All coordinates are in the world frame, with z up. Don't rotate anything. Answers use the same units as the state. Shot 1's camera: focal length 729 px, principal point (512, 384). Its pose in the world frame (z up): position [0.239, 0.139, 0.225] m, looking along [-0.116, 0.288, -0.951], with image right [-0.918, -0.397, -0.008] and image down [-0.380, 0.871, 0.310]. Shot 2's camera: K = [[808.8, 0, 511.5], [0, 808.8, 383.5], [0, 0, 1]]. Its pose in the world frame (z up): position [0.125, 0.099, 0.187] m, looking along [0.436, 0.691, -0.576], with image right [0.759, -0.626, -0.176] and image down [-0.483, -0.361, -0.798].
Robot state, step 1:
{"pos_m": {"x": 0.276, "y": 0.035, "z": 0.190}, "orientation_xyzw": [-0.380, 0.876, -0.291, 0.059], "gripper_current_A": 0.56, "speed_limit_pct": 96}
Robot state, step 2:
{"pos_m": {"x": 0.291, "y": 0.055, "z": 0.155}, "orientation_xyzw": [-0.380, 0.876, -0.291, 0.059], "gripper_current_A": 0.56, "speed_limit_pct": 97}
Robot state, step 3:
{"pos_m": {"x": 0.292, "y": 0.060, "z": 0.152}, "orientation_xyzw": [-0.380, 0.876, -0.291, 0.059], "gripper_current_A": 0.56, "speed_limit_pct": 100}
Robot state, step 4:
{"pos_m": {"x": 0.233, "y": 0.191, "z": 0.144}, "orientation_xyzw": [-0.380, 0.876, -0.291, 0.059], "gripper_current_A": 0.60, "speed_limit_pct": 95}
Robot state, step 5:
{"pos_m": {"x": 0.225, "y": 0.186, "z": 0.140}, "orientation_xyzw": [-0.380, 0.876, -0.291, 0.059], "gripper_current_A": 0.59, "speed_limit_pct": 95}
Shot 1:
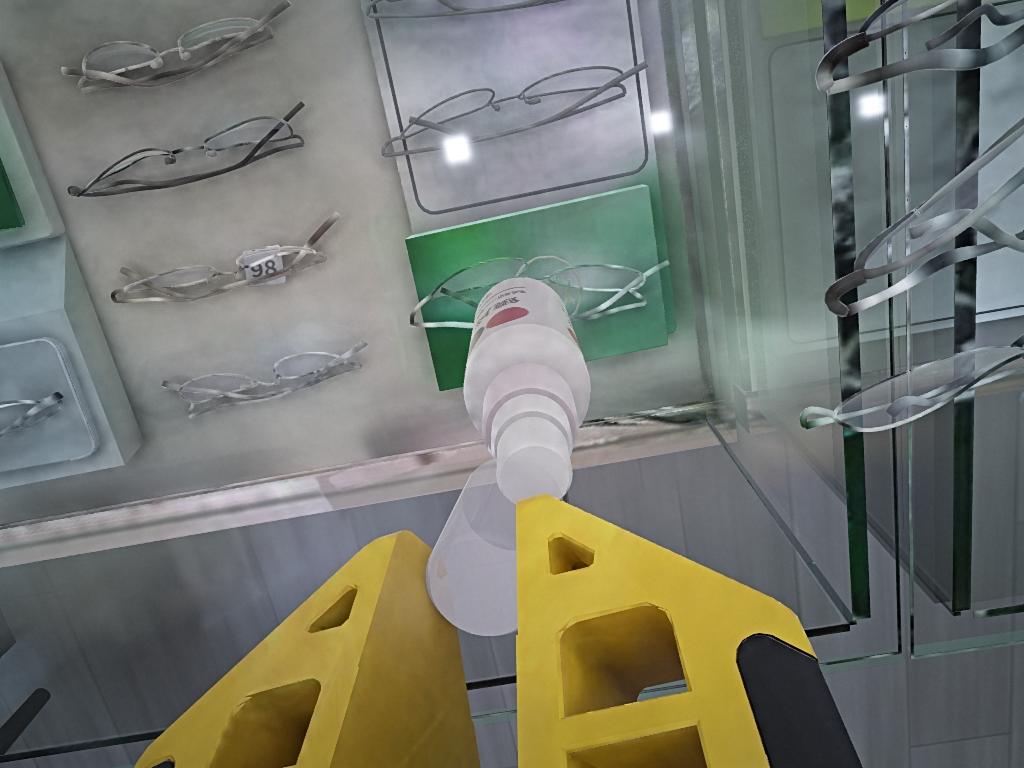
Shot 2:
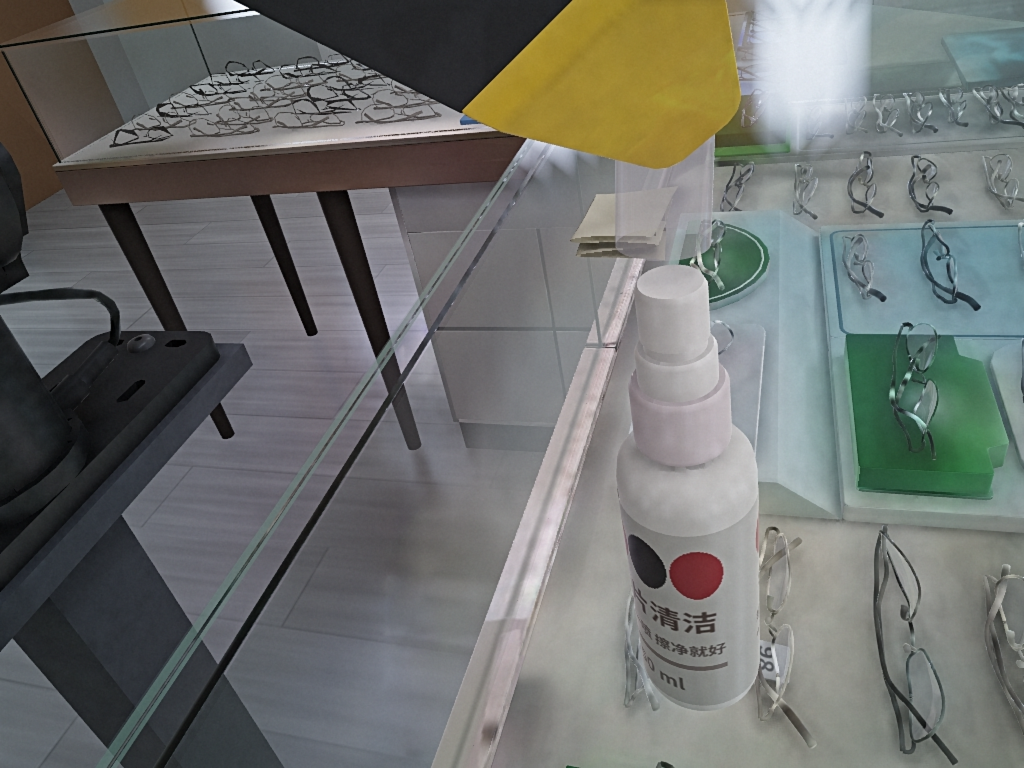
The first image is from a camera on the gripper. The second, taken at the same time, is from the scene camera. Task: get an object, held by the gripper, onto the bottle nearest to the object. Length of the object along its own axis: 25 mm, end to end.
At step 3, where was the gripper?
{"x": 0.292, "y": 0.060, "z": 0.152}

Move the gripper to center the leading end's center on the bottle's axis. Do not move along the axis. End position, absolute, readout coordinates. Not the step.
{"x": 0.223, "y": 0.183, "z": 0.140}
